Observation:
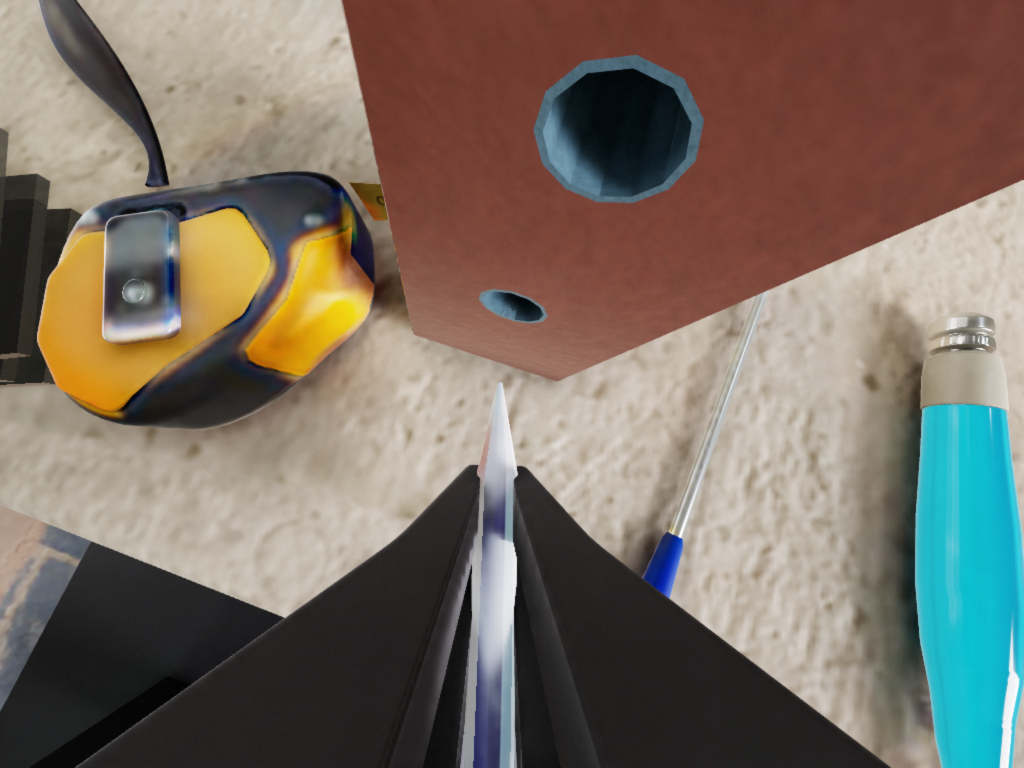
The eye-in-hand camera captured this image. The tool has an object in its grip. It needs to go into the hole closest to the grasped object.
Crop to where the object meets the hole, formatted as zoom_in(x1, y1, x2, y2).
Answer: zoom_in(300, 230, 630, 560)
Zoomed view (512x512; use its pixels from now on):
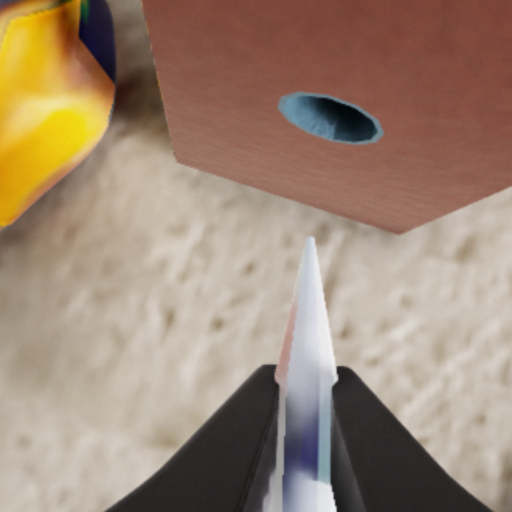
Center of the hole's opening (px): [330, 120]
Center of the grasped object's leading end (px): [310, 237]
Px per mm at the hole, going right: 7.7
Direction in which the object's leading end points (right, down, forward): [0.02, -0.95, 0.31]
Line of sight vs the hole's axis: 68°
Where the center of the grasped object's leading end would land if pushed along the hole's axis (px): [341, 128]
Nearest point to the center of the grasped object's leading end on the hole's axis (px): [297, 231]
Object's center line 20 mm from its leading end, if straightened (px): [264, 393]
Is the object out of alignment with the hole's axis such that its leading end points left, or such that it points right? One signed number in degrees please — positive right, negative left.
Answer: -14
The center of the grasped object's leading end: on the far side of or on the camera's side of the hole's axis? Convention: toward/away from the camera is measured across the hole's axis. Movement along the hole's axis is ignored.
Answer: Far side
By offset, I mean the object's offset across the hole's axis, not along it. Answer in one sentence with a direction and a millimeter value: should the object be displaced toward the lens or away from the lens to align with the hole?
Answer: It should be displaced 1.5 mm toward the lens.
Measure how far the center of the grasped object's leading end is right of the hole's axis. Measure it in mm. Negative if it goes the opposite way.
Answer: 1.8
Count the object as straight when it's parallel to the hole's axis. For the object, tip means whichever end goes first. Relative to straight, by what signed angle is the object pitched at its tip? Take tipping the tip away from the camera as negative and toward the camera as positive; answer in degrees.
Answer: -8°
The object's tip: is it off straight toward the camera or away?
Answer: Away, by 8°.
